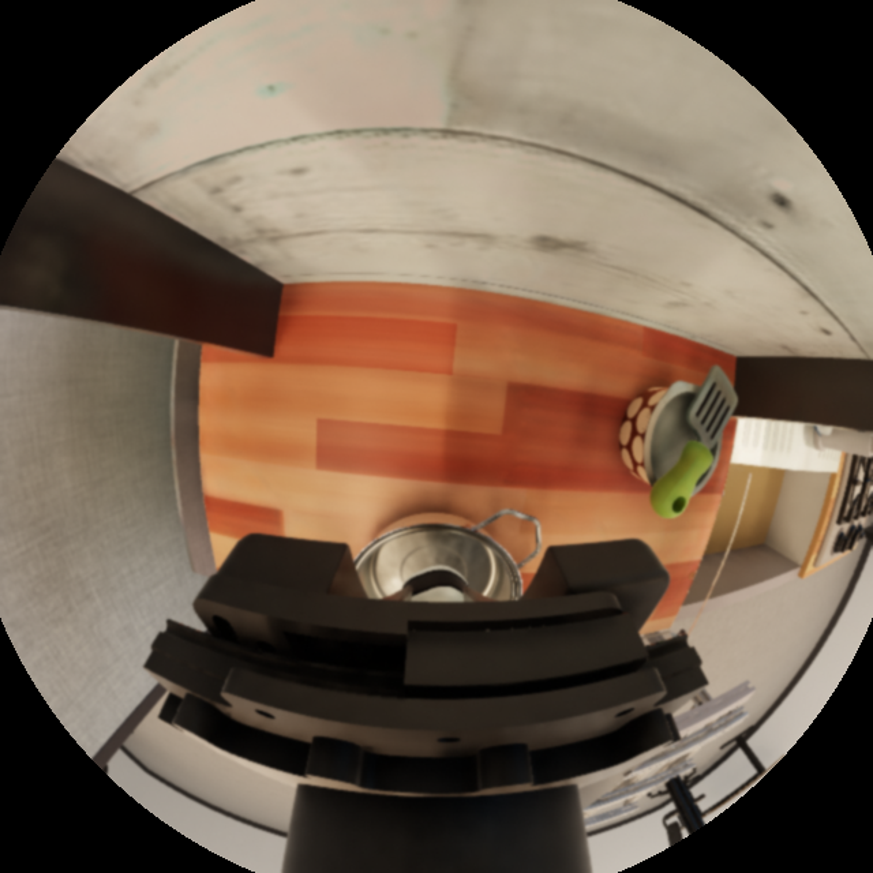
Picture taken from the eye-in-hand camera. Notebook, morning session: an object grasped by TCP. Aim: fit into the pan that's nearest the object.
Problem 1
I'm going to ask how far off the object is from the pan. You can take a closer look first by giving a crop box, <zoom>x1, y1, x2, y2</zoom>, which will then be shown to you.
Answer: <zoom>250, 390, 610, 750</zoom>
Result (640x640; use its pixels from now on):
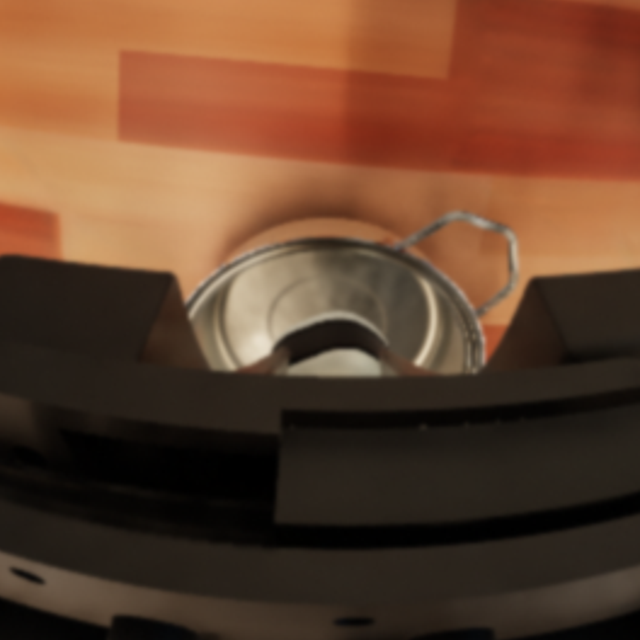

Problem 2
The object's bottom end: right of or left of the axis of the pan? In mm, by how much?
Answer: right, 0.9 mm
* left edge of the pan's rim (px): [174, 371]
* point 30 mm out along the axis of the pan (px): [327, 444]

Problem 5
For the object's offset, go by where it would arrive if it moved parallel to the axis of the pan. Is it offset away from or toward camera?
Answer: Toward

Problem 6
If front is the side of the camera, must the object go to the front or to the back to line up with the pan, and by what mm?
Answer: To the back, 8.8 mm.
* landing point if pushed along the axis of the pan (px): [329, 355]
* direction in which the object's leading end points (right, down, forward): [-0.02, 0.01, 1.00]
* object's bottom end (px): [330, 361]
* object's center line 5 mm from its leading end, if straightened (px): [330, 371]

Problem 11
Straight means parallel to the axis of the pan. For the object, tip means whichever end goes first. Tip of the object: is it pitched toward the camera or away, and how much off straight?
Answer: Away, 10°

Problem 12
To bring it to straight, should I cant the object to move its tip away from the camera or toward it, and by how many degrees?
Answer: Tip toward the camera, 10°
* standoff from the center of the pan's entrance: 3.0 mm
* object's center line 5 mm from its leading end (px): [330, 368]
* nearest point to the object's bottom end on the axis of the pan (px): [327, 383]
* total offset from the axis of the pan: 8.8 mm
